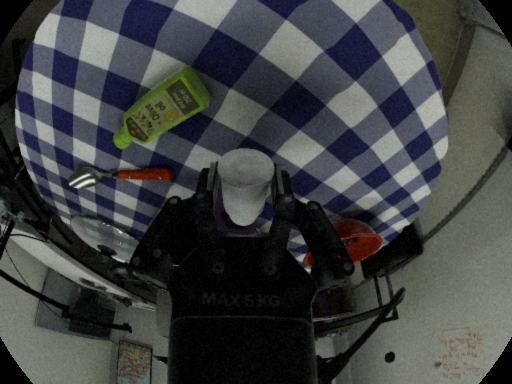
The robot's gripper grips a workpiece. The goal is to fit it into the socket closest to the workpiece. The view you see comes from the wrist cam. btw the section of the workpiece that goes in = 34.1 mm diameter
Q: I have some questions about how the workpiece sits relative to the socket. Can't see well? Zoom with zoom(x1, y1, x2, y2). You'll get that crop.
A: zoom(160, 100, 330, 270)
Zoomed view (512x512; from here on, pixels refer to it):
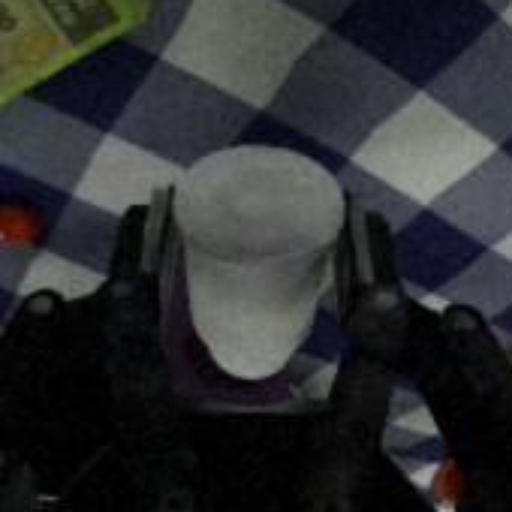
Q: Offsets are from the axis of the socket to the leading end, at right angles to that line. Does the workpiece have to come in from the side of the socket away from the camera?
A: No
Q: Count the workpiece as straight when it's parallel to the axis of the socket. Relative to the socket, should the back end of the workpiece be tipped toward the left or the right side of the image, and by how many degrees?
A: Toward the right side, 9 degrees
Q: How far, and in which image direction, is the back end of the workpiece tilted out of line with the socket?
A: 9° to the left
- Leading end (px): (250, 346)
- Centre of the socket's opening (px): (228, 349)
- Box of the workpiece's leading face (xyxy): [210, 314, 290, 380]
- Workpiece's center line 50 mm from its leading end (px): (256, 249)
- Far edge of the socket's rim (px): (239, 315)
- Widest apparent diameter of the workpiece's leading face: 80 px
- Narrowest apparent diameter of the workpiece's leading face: 66 px
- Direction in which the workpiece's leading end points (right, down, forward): [-0.08, 0.65, 0.76]
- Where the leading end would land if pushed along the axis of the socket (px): (233, 395)
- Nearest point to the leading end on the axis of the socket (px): (244, 297)
